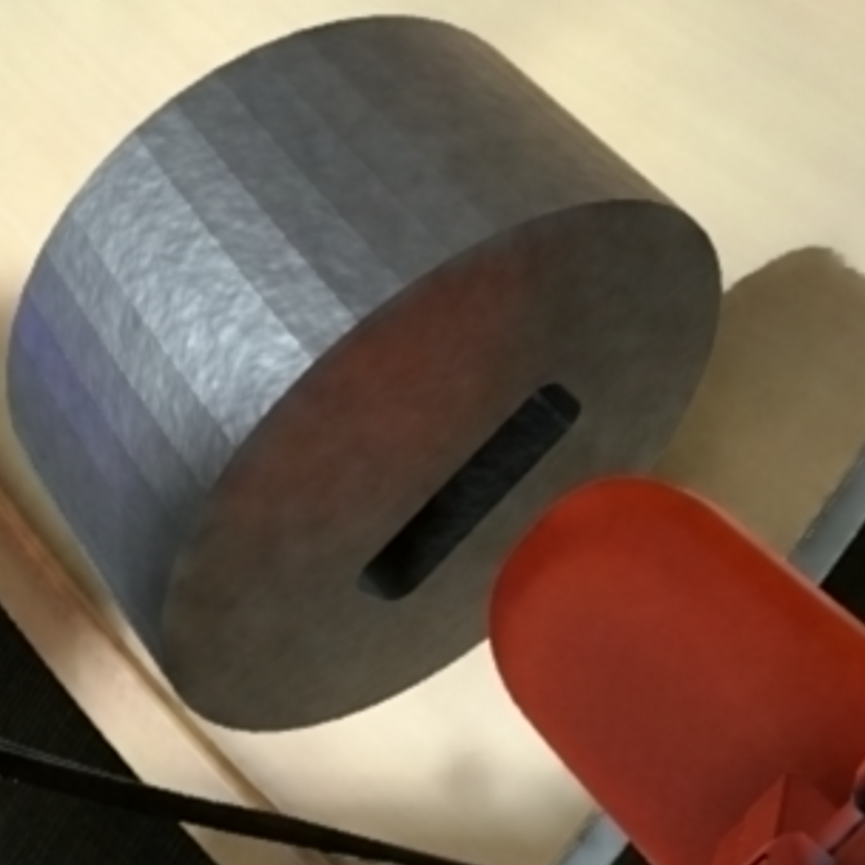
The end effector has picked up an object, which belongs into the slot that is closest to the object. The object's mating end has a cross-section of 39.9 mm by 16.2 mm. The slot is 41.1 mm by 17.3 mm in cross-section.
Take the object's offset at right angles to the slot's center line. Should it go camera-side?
No.
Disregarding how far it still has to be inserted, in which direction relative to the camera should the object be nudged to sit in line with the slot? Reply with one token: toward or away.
away
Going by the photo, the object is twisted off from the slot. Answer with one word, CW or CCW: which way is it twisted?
CCW
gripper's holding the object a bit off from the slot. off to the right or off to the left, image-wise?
to the right
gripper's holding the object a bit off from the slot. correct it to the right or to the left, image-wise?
to the left
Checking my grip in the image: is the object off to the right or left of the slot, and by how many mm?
Right, 4 mm
